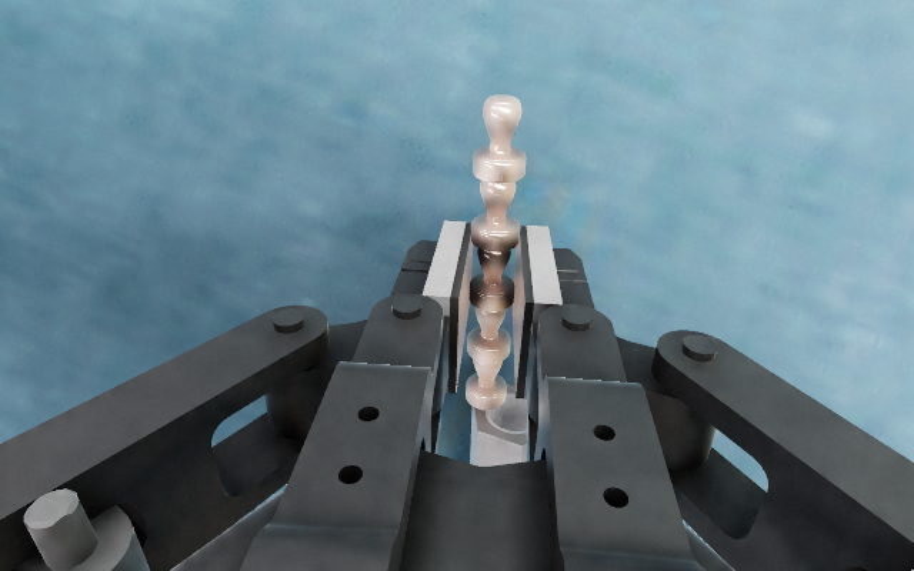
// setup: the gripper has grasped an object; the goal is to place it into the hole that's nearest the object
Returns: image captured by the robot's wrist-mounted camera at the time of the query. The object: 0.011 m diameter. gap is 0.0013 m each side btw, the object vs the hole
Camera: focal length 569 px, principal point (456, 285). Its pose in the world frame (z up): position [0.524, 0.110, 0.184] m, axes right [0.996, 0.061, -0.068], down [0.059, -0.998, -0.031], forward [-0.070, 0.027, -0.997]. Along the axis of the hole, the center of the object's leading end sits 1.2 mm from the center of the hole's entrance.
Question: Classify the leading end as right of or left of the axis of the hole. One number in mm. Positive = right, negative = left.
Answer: -8
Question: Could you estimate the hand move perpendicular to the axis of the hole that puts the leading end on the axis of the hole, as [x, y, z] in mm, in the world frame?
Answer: [7.8, -2.2, 3.5]
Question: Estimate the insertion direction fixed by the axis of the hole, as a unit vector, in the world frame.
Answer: [0.00, -0.85, -0.53]
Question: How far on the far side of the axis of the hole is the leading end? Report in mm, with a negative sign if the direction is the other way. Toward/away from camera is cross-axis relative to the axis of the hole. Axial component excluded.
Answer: +4
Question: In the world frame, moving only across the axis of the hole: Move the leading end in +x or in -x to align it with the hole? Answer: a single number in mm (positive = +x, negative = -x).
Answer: +8
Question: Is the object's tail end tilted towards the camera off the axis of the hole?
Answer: Yes
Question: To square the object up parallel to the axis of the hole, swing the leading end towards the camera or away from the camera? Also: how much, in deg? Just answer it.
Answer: 3° towards
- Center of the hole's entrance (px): (514, 412)
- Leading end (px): (485, 396)
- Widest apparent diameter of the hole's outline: 52 px
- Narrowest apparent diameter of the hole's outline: 35 px
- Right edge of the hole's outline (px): (540, 415)
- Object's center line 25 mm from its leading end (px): (490, 323)
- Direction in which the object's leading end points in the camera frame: [-0.02, 0.84, 0.54]
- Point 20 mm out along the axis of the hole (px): (519, 352)
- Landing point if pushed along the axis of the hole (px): (485, 400)
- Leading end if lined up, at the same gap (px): (514, 409)
